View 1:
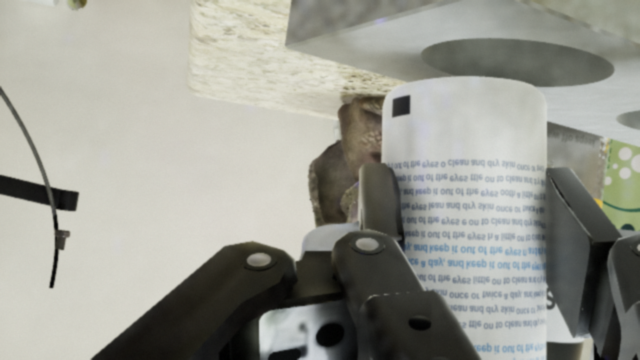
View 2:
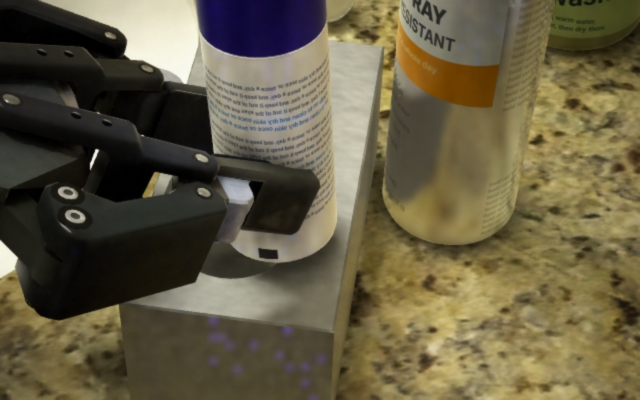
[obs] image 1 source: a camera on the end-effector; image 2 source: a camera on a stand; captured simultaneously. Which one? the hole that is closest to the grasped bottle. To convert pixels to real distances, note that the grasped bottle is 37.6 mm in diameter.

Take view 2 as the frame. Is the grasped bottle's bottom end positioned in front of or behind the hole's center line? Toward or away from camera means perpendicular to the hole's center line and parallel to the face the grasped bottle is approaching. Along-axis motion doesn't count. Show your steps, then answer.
View 2: leading end at [280, 228], hole at [232, 231]
View 1: leading end at [463, 90], hole at [514, 65]
Let g be the gap along the axis, d the offset away from view 2's camera, and s the offset to the right in view 2
s ≈ 15.9 mm
In view 2 it looks 0.7 mm out along the axis: 0.66 g + 0.75 d - 0.02 s = 0.7
In view 1 it looks 6.9 mm out along the axis: 0.97 g + 0.13 d + 0.2 s = 6.9
Solving: g = 4.1 mm, d = -2.3 mm
So: In front
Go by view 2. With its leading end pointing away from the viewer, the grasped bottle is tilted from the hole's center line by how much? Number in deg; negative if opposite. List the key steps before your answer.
If it were straight, the grasped bottle would be seen about 41° from end-on
It's seen about 47° from end-on
Its back end leans 47 - 41 = 6° away from the viewer, so its leading end points toward the viewer
So: -6
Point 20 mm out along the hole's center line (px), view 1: [502, 156]
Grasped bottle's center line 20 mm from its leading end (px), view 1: [462, 175]
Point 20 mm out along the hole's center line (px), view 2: [231, 190]
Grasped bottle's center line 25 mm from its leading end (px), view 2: [275, 170]
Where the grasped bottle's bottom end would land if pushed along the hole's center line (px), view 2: [280, 236]
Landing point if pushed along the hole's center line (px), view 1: [465, 73]
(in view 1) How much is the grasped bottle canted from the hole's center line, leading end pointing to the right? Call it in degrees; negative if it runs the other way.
-7
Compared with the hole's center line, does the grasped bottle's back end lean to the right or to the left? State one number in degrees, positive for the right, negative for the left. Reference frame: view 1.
7
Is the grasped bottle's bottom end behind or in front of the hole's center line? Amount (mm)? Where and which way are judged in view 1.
12.3 mm behind
